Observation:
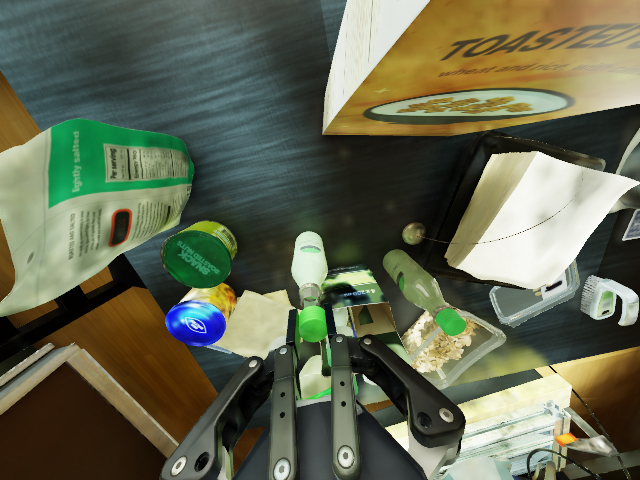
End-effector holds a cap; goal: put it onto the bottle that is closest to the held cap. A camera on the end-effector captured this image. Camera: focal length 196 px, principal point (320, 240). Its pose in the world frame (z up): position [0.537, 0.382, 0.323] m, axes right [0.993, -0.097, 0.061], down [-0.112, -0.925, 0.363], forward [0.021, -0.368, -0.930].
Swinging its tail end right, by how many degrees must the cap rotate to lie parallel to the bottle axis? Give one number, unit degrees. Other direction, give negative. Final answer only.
0

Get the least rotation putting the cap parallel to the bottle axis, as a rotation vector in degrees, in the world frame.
[1, 0, 0]

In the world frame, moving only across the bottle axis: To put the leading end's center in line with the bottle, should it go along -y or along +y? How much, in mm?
-y, 2 mm

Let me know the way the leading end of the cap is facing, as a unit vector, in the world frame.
[0.00, -0.02, -1.00]

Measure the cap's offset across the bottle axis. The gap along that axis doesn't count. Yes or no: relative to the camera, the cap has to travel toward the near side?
No

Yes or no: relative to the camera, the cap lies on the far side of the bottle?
No

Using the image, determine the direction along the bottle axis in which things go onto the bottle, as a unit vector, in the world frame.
[0.00, 0.00, -1.00]

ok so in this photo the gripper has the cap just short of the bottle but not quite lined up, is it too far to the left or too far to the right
too far to the right

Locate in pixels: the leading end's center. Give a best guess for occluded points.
(313, 316)

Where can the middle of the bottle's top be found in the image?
(310, 304)

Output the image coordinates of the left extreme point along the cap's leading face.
(299, 316)

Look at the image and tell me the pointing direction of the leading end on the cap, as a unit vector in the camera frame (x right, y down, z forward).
[-0.06, -0.34, 0.94]

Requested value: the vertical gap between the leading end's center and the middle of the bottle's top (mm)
19 mm

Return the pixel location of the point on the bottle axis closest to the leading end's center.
(310, 318)

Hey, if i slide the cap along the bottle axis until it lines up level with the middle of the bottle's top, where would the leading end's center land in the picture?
(312, 302)
